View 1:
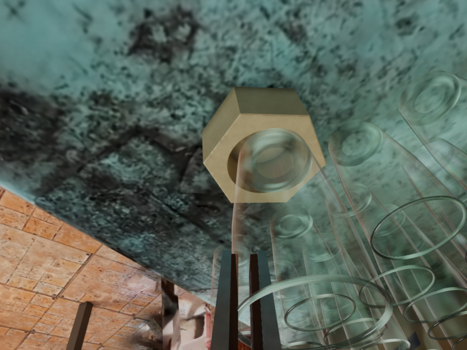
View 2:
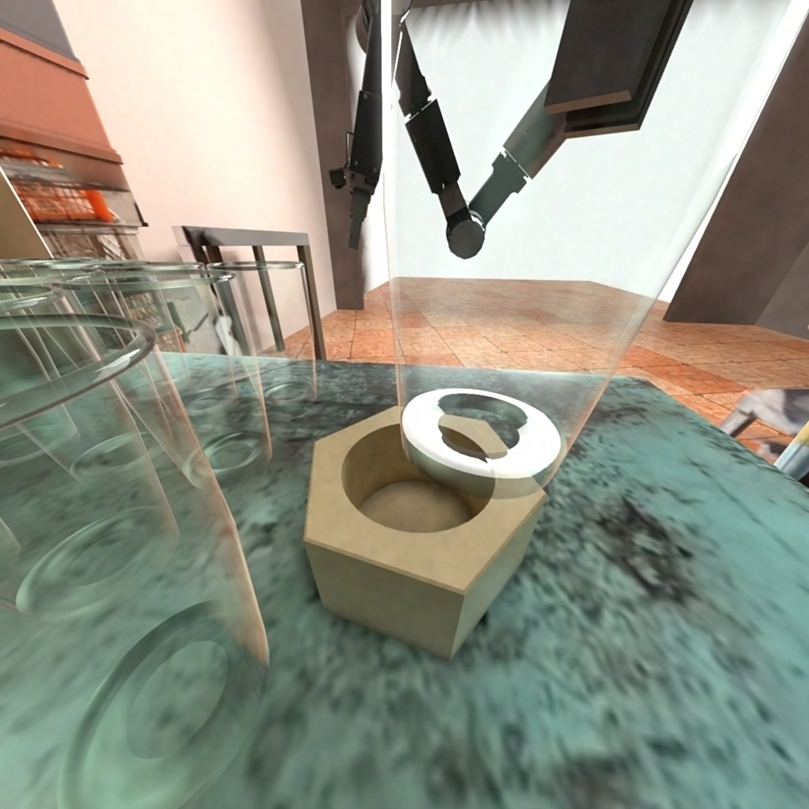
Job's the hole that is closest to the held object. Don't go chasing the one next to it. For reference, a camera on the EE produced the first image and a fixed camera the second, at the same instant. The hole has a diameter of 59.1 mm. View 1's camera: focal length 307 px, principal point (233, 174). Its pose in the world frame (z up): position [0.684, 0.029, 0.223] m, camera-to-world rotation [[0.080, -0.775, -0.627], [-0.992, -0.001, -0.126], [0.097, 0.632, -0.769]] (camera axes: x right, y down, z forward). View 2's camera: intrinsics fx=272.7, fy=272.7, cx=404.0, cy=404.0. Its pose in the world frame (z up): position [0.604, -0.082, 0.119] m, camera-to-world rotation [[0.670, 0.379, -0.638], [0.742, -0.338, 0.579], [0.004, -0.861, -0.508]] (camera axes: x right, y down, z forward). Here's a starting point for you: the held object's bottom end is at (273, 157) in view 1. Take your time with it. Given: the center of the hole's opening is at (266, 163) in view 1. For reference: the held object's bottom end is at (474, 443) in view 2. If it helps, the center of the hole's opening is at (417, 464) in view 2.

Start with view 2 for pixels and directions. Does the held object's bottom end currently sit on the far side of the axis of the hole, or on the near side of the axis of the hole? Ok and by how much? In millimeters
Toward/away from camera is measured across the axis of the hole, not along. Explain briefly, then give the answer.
View 2: leading end at (474, 443), hole at (417, 464)
View 1: leading end at (273, 157), hole at (266, 163)
Let g be the gap along the axis, d the offset away from view 2's camera, and s the offset to the right in view 2
s ≈ 18.7 mm
In view 2 it looks 7.3 mm out along the axis: 0.73 g + 0.68 d - 0.08 s = 7.3
In view 1 it looks 5.2 mm across the axis (right is positive): -0.96 d - 0.27 s = 5.2
Solving: g = 22.0 mm, d = -10.7 mm
Answer: Near side, 10.7 mm

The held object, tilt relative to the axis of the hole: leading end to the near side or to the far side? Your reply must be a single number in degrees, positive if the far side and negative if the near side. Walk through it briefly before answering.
If it were straight, the held object would be seen about 53° from end-on
It's seen about 56° from end-on
Its back end leans 56 - 53 = 3° to the far side, so its leading end points to the near side
Answer: -3

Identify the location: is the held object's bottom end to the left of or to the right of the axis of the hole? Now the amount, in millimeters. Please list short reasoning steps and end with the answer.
Leading end at (474, 443), hole at (417, 464)
Gap along the axis ≈ 21.9 mm
Pushed straight in, it lands at (466, 492)
Its miss has a component of 50.9 px right
Scale that way ≈ 2.72 px/mm
Offset = 50.9 / 2.72 = 18.7 mm
Answer: Right, 18.7 mm
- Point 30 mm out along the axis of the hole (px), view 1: (274, 190)
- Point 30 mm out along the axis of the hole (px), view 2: (420, 398)
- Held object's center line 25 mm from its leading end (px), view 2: (489, 367)
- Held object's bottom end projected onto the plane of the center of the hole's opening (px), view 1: (267, 139)
